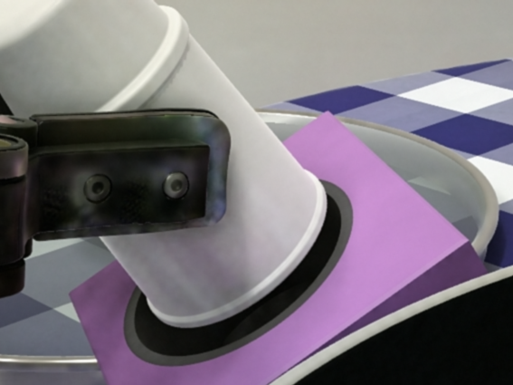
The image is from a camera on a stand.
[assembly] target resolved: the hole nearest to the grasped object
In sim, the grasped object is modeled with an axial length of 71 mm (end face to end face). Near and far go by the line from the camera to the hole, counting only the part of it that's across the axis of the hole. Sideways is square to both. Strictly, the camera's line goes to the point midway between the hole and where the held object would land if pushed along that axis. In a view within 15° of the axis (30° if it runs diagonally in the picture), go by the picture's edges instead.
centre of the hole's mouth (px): (235, 267)
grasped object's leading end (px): (237, 248)
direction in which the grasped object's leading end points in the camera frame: [0.52, 0.68, 0.51]
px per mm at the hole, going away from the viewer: 2.3
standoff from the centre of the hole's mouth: 2.8 mm
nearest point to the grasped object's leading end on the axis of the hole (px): (228, 258)
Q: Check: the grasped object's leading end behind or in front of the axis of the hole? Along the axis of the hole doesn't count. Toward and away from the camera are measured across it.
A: behind
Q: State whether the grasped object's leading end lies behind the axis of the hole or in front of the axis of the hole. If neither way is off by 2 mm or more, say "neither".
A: neither
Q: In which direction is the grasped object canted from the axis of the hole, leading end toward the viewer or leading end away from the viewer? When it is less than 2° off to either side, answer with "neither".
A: neither
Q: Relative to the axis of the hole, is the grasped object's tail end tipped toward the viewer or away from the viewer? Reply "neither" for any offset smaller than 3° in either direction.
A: neither
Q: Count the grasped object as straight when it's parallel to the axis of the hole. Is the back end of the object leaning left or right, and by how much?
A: Left, 3°
